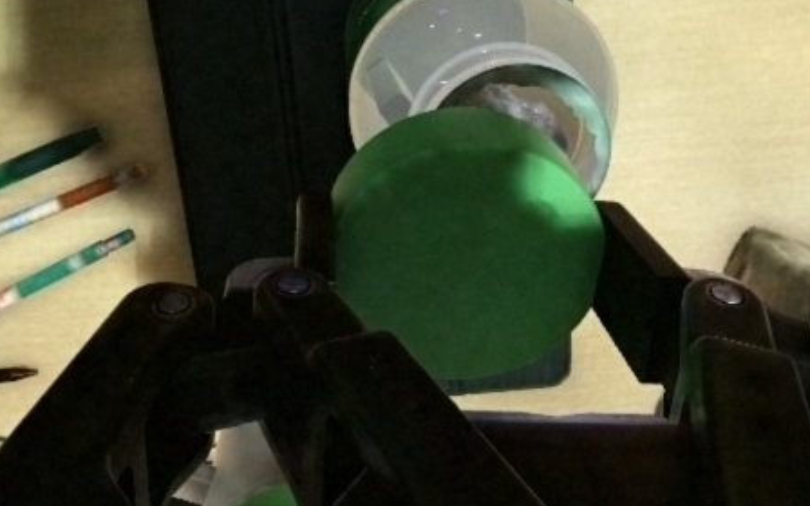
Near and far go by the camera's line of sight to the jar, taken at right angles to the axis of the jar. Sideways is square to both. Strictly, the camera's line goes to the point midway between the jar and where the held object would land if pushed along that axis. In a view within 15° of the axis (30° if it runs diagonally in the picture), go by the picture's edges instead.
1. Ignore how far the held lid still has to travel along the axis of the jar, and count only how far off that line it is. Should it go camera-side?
Yes.

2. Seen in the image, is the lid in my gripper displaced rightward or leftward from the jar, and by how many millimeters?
Leftward, 20.7 mm

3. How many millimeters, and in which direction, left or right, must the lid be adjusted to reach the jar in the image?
20.7 mm, right

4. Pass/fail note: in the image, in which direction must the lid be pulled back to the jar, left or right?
Right

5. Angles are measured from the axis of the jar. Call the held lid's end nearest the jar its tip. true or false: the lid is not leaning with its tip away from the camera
true

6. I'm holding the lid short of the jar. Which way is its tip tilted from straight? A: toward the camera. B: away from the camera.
A

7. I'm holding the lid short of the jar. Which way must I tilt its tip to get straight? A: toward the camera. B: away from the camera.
B

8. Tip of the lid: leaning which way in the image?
Right

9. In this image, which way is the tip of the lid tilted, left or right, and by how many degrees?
Right, 2.4 degrees
